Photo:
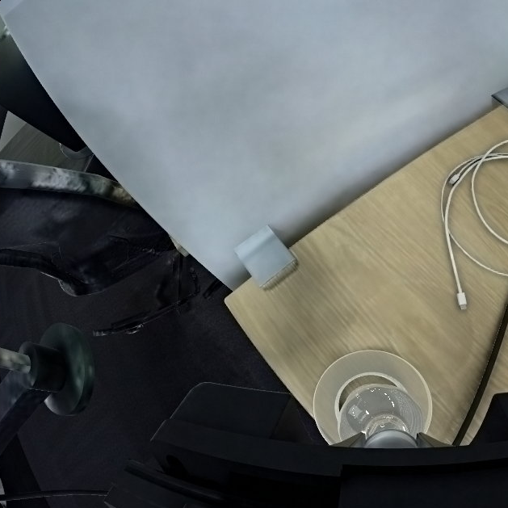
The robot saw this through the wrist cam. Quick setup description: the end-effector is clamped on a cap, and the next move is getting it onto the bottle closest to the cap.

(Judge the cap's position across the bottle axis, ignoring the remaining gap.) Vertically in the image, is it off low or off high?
Low

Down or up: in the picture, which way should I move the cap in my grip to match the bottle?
up

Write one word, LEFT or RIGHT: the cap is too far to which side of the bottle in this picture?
LEFT

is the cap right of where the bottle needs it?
no
